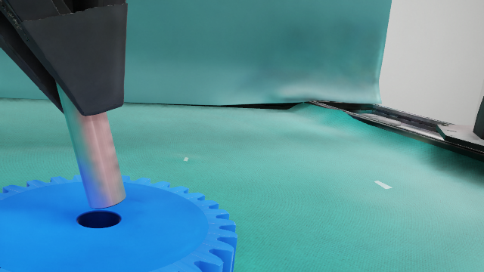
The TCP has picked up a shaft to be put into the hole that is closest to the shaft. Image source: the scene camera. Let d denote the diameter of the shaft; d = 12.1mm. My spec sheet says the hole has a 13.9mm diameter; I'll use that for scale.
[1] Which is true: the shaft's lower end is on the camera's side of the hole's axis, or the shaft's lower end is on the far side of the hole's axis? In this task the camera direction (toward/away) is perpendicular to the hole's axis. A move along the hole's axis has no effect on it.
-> Camera's side
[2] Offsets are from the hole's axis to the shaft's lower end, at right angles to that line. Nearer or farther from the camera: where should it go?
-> farther
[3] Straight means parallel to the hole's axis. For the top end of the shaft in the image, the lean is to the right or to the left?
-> left
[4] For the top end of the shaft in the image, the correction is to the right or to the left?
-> right
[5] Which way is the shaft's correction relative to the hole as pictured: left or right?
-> Left
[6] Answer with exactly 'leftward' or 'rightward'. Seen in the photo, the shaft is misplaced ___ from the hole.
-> rightward
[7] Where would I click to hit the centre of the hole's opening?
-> (99, 218)
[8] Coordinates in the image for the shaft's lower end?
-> (107, 201)
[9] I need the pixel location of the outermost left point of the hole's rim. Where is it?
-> (77, 219)
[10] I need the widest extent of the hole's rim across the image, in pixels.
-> 42 px
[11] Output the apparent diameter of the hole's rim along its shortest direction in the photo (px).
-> 17 px
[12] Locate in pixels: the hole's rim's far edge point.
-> (99, 210)
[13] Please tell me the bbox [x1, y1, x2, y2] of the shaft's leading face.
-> [88, 193, 126, 209]
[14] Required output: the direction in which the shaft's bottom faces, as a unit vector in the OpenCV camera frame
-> [0.14, 0.95, 0.29]
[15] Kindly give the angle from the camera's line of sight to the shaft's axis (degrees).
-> 68°
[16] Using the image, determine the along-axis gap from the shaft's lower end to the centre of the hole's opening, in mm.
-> 9.7 mm
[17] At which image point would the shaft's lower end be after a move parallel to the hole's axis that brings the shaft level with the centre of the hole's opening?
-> (106, 227)
